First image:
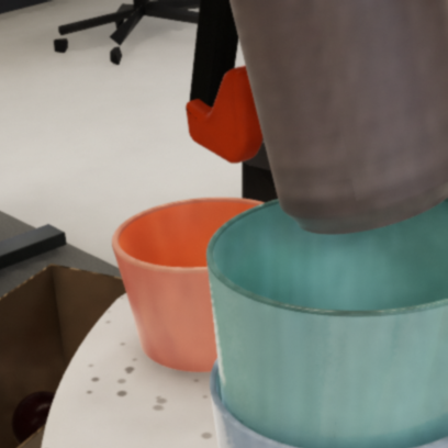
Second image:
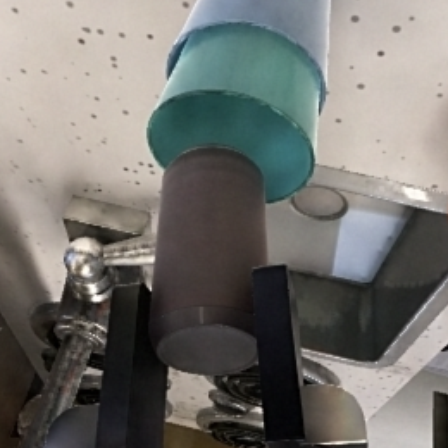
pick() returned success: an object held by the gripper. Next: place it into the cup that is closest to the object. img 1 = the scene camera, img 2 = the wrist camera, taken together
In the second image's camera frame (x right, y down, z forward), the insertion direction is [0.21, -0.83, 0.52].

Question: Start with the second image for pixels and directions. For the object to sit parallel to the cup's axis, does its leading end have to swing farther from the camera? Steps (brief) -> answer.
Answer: If it were straight, the object would be seen about 54° from end-on
It's seen about 46° from end-on
Its back end leans 54 - 46 = 8° closer to the camera, so its leading end points farther from the camera
Final answer: No
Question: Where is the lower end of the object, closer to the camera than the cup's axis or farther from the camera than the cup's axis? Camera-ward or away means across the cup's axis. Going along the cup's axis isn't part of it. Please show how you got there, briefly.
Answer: The second image: leading end at (213, 175), cup at (229, 153)
The first image: leading end at (374, 201), cup at (353, 244)
Let g be the gap along the axis, d the offset away from the second image's camera, and s the offset to the right in the second image
s ≈ -2.6 mm
In the second image it looks 6.9 mm out along the axis: 0.79 g + 0.62 d + 0.01 s = 6.9
In the first image it looks 2.6 mm across the axis (right is positive): 0.73 d - 0.68 s = 2.6
Solving: g = 7.9 mm, d = 1.1 mm
Final answer: Farther
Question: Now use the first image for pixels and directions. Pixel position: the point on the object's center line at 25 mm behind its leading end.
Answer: (343, 40)
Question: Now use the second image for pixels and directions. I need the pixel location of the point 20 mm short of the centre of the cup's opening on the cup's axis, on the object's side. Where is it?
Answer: (213, 211)
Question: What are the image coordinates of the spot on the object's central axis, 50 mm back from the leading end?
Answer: (209, 336)
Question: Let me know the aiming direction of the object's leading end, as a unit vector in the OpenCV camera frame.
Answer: [0.00, -0.78, 0.63]
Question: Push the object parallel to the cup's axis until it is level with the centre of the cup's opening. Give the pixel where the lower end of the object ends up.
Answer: (219, 153)
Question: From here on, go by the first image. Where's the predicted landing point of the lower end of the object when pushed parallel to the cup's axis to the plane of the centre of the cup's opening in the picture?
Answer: (370, 247)
